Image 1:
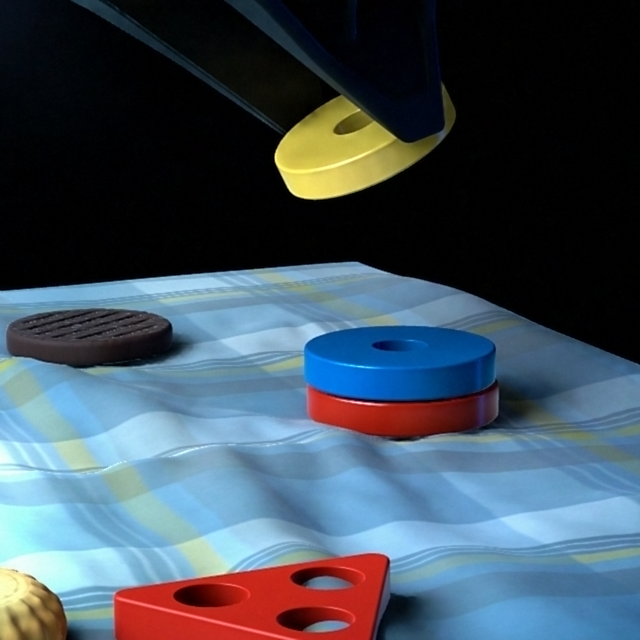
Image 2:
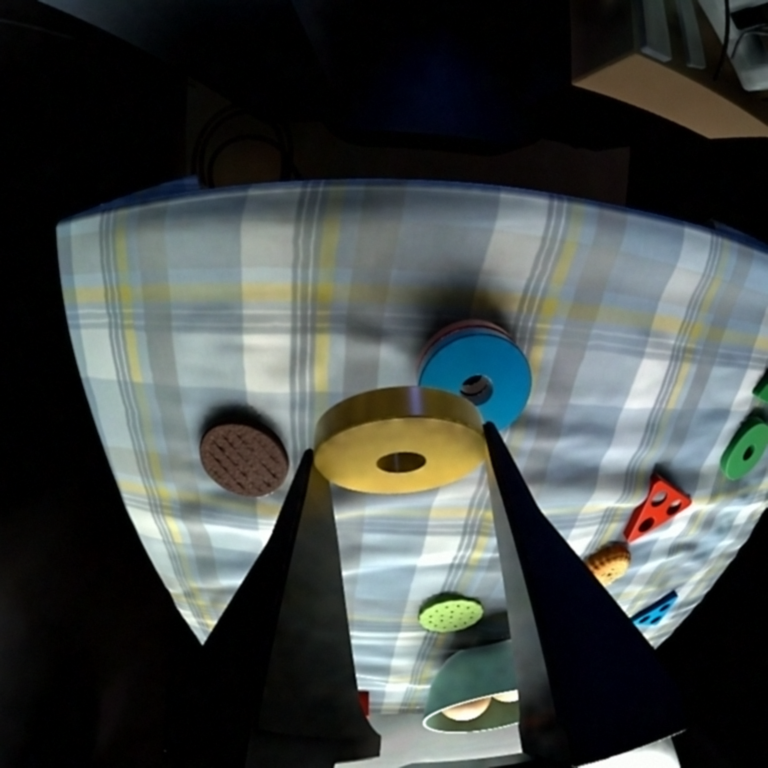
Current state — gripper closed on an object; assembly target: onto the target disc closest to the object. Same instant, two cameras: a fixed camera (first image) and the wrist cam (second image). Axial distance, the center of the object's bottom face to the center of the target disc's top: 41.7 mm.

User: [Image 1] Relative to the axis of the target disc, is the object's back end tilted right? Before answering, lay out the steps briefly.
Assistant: Leading end at [371, 149]
10 mm back along its center line: [355, 114]
If it were straight, that would be at [371, 108]
The difference has a component of 16.6 px left
At about 4.12 px/mm, that's 16.6 / 4.12 = 4.0 mm
Its back end leans asin(4.0 / 10) = 24° that way, so its leading end points right
=> no

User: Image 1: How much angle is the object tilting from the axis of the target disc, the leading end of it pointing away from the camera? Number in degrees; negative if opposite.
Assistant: 15

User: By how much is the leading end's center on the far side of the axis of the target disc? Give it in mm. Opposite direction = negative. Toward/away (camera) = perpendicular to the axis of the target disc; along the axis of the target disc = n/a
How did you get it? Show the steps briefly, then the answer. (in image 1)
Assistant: Image 1: leading end at [371, 149], target disc at [399, 345]
Image 2: leading end at [399, 434], target disc at [476, 390]
Let g be the gap along the axis, d the offset away from image 1's camera, and s the offset to the right in image 1
s ≈ -6.6 mm
In image 1 it looks 47.7 mm out along the axis: 0.98 g + 0.22 d = 47.7
In image 2 it looks 1.5 mm out along the axis: 0.5 g - 0.71 d - 0.5 s = 1.5
Solving: g = 41.5 mm, d = 31.8 mm
=> 31.8
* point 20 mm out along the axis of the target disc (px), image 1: [399, 261]
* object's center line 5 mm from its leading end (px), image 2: [400, 451]
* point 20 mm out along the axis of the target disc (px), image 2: [489, 417]
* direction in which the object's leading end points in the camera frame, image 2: [-0.05, -0.80, 0.59]
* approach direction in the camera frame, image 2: [-0.01, -0.43, 0.90]
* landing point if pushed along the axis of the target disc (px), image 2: [393, 371]
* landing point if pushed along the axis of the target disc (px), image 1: [372, 316]

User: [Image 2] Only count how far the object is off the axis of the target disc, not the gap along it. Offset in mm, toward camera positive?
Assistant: 17.7 mm

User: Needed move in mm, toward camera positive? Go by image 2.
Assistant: -17.7 mm
